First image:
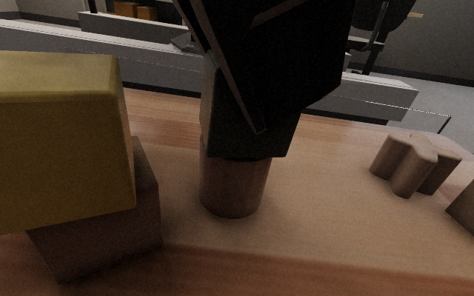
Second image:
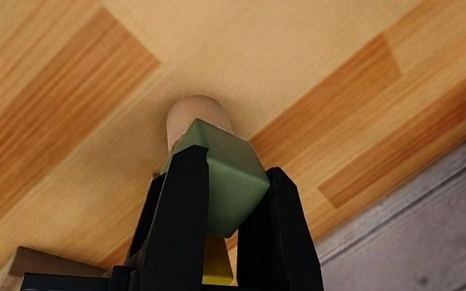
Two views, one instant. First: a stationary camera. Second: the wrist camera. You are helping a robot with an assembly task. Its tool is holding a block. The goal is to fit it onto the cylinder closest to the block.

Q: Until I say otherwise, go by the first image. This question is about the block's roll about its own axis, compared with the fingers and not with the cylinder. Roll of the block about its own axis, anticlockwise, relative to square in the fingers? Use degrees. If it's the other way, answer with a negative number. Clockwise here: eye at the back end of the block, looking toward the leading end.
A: -10

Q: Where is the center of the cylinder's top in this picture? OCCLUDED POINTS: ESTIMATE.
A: (237,139)

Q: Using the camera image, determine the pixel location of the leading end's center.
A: (239,136)

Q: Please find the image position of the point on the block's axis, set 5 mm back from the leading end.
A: (241,125)

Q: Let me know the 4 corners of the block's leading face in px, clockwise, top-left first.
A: (198,118), (263,121), (287,157), (205,158)

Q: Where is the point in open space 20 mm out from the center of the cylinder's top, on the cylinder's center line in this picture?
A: (245,88)

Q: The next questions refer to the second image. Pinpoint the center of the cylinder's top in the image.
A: (204,156)

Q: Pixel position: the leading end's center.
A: (206,157)

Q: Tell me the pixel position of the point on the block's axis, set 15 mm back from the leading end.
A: (212,180)

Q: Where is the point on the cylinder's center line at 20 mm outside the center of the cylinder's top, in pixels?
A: (212,188)

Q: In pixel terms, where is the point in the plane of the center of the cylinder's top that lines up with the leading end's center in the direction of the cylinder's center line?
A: (205,155)

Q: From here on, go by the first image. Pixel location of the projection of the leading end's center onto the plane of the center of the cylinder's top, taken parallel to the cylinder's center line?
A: (238,139)

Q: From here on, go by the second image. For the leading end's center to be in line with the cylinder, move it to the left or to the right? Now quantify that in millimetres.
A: 0.3 mm left
